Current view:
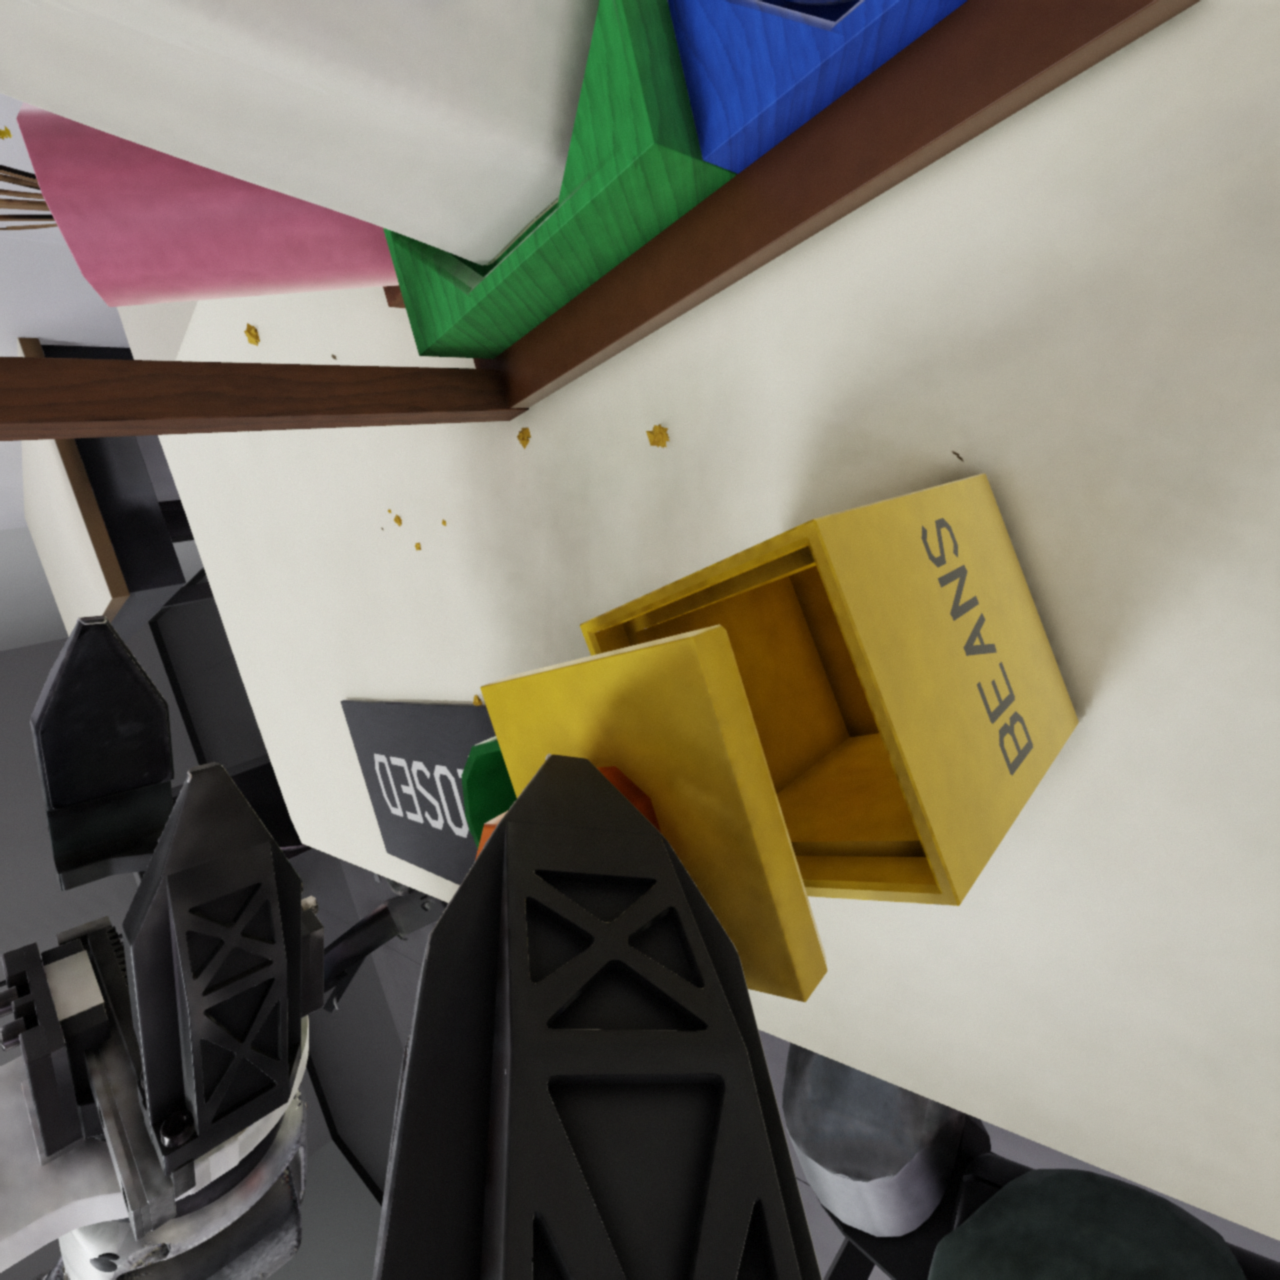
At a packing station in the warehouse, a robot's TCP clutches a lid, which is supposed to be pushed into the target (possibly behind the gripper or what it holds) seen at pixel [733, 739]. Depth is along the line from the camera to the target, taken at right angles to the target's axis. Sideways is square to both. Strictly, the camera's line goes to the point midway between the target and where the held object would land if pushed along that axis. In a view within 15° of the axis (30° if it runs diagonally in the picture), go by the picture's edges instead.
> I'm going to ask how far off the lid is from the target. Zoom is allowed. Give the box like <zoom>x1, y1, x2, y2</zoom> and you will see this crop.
<zoom>410, 420, 1100, 1110</zoom>
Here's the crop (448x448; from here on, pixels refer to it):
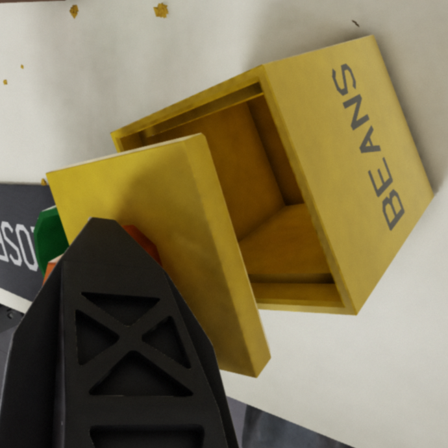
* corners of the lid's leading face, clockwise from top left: (70, 164), (207, 131), (274, 351), (122, 323)

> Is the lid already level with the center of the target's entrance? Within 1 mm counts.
no

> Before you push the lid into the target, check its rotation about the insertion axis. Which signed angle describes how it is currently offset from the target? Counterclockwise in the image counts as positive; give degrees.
-5°

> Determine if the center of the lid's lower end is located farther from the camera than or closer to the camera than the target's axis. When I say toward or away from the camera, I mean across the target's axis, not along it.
farther

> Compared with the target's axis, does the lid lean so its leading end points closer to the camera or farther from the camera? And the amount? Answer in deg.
farther, 3°

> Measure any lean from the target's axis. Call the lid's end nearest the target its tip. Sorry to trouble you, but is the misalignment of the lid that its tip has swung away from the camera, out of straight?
Yes
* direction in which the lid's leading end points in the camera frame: [0.65, -0.25, 0.72]
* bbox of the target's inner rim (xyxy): [116, 77, 343, 305]
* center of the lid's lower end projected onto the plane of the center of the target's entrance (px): (192, 222)

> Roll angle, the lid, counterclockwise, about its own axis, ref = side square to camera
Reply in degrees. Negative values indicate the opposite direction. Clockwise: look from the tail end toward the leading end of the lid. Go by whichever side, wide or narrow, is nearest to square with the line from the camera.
-22
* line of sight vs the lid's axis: 49°
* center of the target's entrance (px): (209, 207)
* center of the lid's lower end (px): (157, 244)
